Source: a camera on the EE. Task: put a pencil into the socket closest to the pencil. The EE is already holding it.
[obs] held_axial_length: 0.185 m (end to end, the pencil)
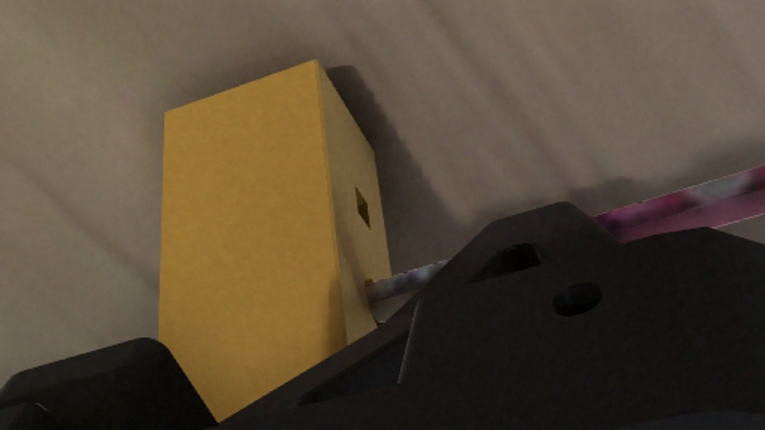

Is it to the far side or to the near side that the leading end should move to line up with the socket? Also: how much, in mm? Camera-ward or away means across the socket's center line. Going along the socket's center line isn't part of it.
4.7 mm to the far side
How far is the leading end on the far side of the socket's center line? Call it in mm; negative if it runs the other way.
-4.7
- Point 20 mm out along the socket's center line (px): [483, 271]
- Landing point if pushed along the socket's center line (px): [368, 304]
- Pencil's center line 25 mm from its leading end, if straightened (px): [515, 262]
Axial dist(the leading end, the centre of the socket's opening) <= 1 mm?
Yes
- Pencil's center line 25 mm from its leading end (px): [512, 262]
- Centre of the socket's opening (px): [374, 302]
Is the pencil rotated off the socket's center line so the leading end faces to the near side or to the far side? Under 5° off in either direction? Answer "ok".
Far side
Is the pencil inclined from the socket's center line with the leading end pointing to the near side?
No
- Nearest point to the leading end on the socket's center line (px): [380, 301]
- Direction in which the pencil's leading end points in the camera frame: [-0.90, 0.29, 0.32]
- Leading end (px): [373, 303]
